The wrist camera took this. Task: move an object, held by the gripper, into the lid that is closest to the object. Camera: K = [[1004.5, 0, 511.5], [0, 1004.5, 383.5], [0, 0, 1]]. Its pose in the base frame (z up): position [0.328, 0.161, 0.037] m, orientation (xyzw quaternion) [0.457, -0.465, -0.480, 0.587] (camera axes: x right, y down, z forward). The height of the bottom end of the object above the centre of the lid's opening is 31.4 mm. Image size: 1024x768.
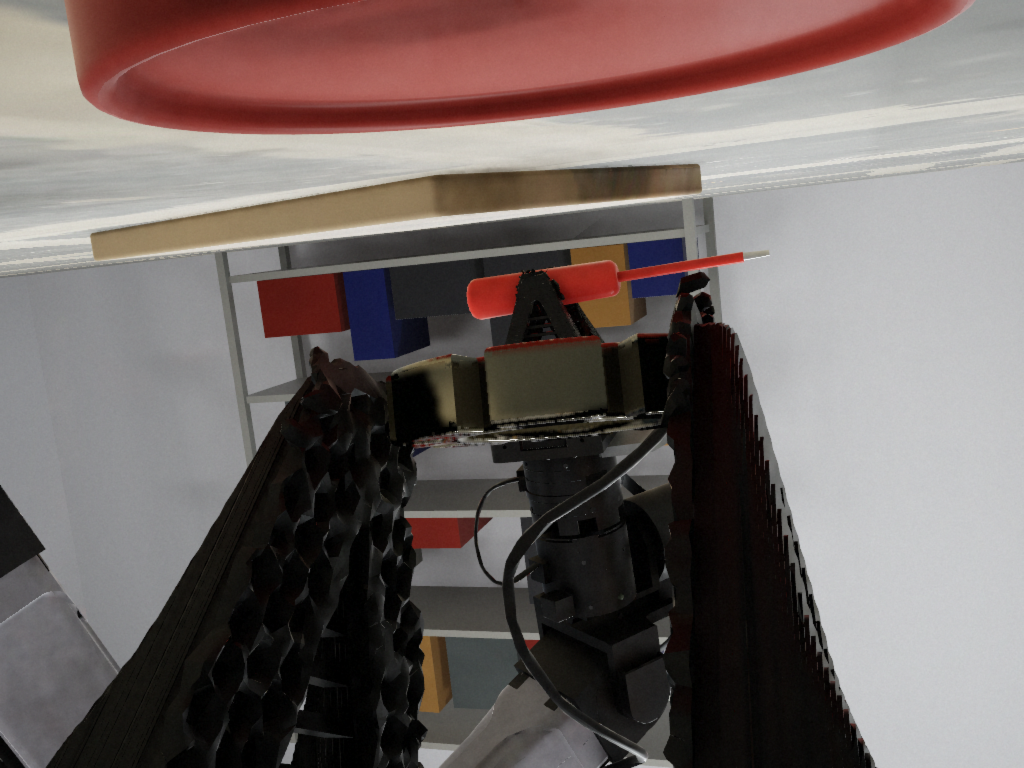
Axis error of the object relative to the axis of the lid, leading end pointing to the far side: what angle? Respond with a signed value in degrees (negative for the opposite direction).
15
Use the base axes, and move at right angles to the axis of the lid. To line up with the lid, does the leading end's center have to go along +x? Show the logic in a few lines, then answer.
Move right ≈ 0.1 mm, along [0.14, -0.99, 0.00]
Move to the far side ≈ 6.5 mm, along [-0.99, -0.14, 0.00]
x: 0.1 × 0.14 + 6.5 × -0.99 = -6.4 mm
So: No
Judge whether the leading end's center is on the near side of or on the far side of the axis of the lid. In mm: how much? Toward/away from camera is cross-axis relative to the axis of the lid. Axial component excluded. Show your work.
Leading end at (555, 362), lid at (526, 75)
Gap along the axis ≈ 31.4 mm
Pushed straight in, it lands at (525, 65)
Its miss has a component of 9.3 px to the near side
Scale that way ≈ 1.44 px/mm
Offset = 9.3 / 1.44 = 6.5 mm
So: Near side, 6.5 mm
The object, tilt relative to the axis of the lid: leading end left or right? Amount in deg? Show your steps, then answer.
Leading end at (555, 362)
10 mm back along its center line: (564, 454)
If it were straight, that would be at (565, 452)
The difference has a component of 0.4 px left
At about 9.18 px/mm, that's 0.4 / 9.18 = 0.0 mm
Its rear end leans asin(0.0 / 10) = 0° that way
So: 0°
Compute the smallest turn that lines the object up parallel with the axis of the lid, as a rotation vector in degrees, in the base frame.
[2, -15, 0]
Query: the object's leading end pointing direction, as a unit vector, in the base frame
[-0.25, -0.04, -0.97]
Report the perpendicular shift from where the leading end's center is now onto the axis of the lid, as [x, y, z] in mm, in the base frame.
[-6.4, -1.0, 0.0]
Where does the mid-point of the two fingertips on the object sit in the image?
(527, 356)
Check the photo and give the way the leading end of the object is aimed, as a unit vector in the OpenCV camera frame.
[-0.09, -0.99, 0.11]
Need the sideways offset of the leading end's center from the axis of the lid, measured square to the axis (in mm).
6.5 mm
